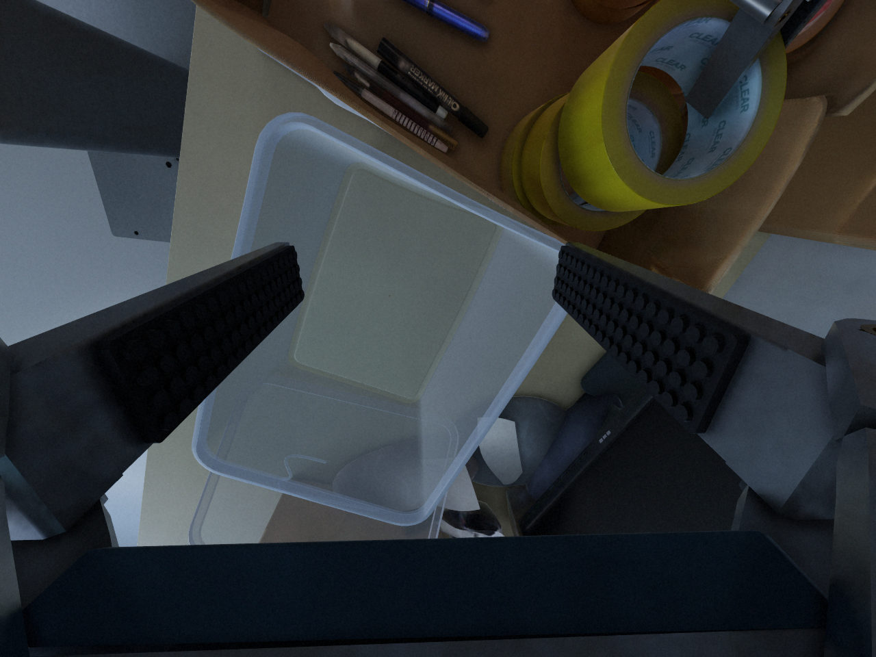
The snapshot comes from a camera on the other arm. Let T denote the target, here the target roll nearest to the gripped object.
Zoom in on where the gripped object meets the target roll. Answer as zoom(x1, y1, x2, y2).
zoom(430, 0, 770, 340)
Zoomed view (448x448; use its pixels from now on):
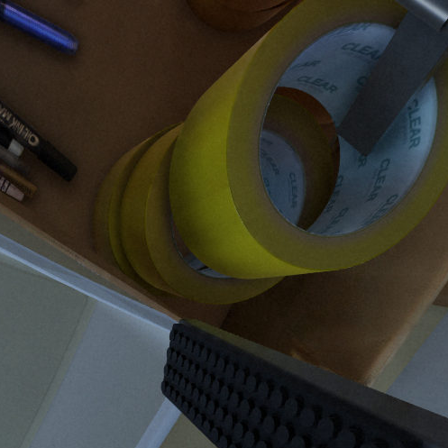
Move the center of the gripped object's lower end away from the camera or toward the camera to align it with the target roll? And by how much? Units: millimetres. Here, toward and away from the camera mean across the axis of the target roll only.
8.7 mm toward
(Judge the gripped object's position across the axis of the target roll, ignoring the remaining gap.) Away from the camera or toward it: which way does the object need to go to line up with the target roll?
toward
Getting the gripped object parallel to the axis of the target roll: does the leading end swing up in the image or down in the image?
up
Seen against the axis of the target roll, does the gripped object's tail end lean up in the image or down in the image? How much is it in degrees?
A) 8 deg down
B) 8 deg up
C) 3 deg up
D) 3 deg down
B
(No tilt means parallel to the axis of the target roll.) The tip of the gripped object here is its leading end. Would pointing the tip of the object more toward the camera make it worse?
Yes
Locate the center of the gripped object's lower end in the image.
[263, 175]
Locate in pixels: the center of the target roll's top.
[237, 208]
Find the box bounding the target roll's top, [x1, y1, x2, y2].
[144, 92, 334, 304]
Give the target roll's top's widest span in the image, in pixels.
226
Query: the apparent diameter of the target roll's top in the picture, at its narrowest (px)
174
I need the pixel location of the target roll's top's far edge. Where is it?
[332, 192]
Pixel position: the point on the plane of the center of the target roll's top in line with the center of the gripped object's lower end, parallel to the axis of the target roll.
[254, 177]
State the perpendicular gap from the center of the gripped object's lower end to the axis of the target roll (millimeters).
18.1
